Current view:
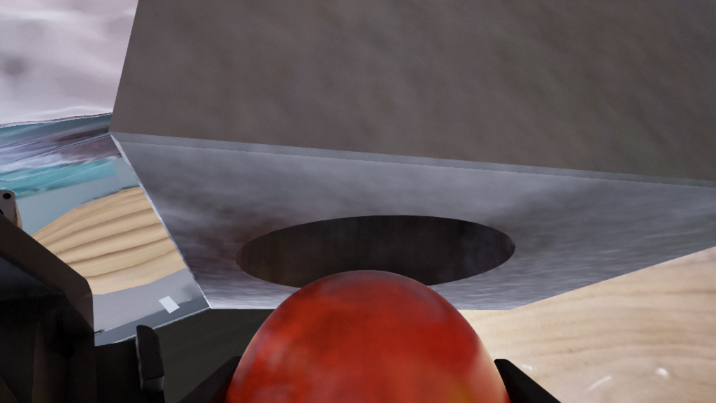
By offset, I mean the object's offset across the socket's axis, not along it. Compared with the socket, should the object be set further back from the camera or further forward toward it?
Further back
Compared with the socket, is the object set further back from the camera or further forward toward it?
Further forward
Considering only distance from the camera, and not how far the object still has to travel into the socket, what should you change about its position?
Move it farther from the camera
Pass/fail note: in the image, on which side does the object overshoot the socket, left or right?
Left
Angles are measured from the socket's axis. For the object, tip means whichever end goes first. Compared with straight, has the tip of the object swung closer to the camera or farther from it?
closer
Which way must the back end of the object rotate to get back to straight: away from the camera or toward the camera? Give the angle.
Toward the camera, 5°
